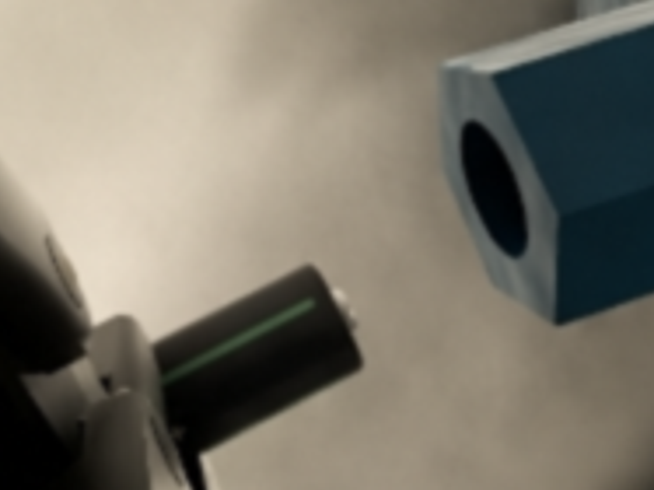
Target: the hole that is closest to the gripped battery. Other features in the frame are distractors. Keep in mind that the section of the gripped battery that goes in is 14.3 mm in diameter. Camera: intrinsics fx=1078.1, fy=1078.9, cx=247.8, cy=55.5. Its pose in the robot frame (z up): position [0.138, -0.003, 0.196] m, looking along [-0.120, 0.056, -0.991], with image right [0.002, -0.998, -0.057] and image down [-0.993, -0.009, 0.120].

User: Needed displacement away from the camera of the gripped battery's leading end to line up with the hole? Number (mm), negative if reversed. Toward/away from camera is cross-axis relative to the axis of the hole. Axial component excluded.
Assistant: 0
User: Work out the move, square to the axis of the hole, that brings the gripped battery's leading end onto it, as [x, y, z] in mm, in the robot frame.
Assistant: [7.2, 2.6, -2.5]
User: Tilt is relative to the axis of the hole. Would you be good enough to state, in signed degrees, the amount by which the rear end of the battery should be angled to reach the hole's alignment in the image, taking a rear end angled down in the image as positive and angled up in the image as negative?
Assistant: -8°
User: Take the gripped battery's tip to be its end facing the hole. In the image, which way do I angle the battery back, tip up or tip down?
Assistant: Tip down
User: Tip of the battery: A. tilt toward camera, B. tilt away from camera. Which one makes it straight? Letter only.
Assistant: B
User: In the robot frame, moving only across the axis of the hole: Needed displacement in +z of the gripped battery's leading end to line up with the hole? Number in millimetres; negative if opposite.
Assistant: -2
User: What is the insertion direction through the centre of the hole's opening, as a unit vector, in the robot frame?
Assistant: [0.26, -0.93, -0.25]
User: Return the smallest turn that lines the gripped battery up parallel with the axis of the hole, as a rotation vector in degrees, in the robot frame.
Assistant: [3, 4, -10]
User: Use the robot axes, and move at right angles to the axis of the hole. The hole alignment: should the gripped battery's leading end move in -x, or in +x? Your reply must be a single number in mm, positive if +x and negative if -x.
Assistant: 7
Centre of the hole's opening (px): (492, 189)
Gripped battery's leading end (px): (348, 307)
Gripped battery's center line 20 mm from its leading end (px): (199, 383)
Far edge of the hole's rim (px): (471, 198)
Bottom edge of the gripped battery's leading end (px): (375, 359)
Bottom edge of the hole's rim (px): (518, 258)
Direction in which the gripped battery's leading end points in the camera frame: [0.90, -0.44, 0.07]
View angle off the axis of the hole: 71°
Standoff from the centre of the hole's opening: 22 mm
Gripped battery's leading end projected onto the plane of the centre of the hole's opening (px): (515, 251)
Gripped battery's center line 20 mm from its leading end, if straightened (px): (189, 360)
